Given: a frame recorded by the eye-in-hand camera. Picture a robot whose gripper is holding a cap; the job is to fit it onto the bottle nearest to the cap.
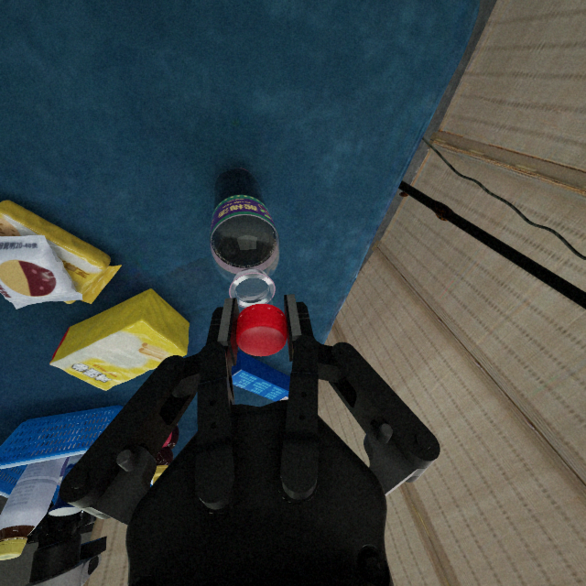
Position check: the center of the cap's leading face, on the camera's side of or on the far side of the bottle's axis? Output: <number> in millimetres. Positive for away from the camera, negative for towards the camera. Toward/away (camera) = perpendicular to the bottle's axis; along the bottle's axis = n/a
+0.3

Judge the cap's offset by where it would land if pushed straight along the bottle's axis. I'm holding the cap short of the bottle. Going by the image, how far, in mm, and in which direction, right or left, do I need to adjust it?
3.0 mm, left

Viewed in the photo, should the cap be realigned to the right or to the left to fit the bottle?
Left

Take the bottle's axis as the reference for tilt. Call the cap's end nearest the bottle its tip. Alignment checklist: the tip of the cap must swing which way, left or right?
left

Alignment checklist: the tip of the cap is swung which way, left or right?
right

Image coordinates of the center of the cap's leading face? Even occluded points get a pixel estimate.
(261, 321)

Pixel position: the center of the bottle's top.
(254, 307)

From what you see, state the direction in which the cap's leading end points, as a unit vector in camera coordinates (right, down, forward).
[-0.08, -0.63, 0.77]

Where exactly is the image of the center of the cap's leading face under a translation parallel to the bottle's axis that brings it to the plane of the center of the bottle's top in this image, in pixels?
(259, 306)
